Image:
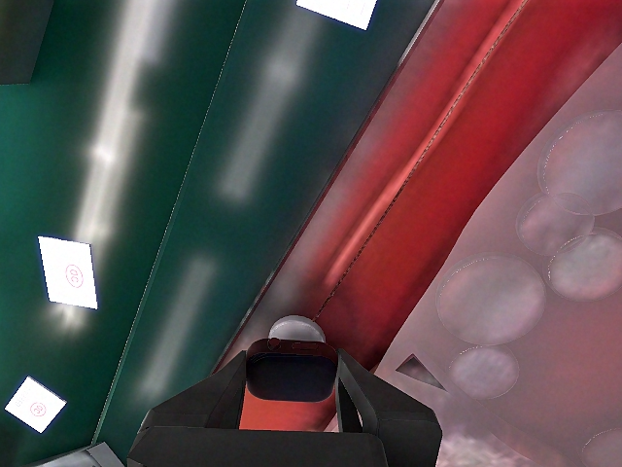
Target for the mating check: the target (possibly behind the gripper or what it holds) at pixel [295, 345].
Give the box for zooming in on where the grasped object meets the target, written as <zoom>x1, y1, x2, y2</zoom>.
<zoom>220, 310, 340, 430</zoom>
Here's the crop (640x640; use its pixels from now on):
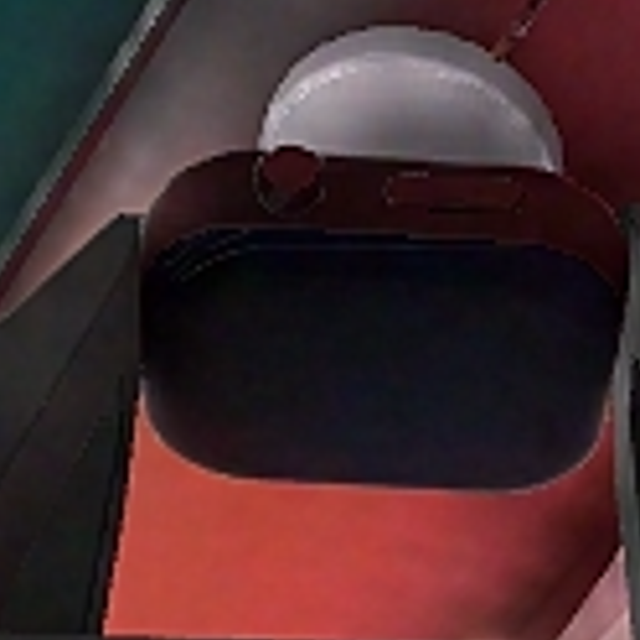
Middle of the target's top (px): (404,189)
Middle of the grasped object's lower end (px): (384,269)
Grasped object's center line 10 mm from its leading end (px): (377,364)
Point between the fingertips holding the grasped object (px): (382,268)
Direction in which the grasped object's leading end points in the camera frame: [0.02, -0.60, 0.80]
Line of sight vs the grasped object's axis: 54°
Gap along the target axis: 9.4 mm
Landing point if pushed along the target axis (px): (401,203)
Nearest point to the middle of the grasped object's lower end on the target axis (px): (387,254)
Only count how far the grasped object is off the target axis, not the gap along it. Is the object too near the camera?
No
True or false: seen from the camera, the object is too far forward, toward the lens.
False
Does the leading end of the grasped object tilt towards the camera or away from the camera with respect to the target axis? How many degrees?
Towards, 13°
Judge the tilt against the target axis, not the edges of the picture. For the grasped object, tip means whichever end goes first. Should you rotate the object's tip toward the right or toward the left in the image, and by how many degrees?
Toward the right, 9°
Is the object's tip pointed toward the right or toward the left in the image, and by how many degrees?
Toward the left, 9°
